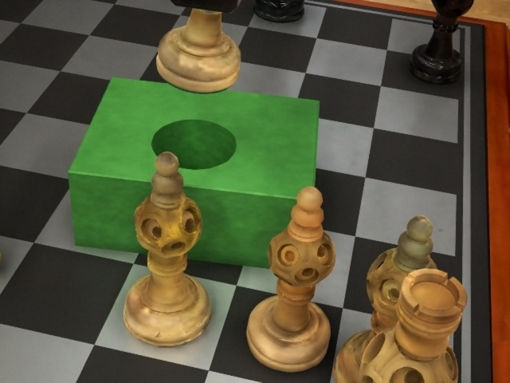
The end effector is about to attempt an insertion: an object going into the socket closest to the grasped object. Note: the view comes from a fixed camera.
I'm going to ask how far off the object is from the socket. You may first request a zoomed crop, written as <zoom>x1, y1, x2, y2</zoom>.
<zoom>30, 0, 320, 290</zoom>
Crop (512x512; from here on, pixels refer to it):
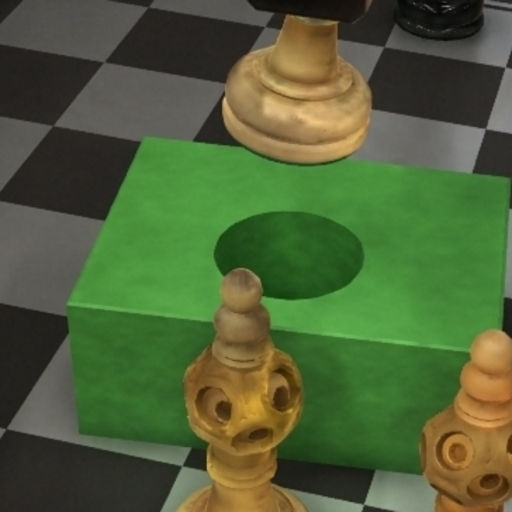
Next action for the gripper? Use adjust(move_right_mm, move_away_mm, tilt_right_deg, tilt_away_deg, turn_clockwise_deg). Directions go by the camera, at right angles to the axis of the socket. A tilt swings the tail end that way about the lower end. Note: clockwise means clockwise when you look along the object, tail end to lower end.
adjust(-0.1, -0.5, -6, 2, 0)
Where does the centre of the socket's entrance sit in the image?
[289, 253]
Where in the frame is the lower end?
[293, 126]
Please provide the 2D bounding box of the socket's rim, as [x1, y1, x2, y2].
[214, 211, 364, 299]
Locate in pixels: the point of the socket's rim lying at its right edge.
[365, 256]
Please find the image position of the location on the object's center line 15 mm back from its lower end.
[304, 59]
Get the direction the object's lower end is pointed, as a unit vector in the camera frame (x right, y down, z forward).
[-0.18, 0.74, 0.64]
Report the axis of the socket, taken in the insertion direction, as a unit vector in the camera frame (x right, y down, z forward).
[-0.07, 0.77, 0.63]
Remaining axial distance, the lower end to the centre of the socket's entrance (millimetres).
31 mm
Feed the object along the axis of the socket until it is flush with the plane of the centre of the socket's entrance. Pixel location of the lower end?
[290, 252]
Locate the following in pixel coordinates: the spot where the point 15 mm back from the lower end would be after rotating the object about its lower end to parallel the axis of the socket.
[295, 57]
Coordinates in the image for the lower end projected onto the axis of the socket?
[293, 127]
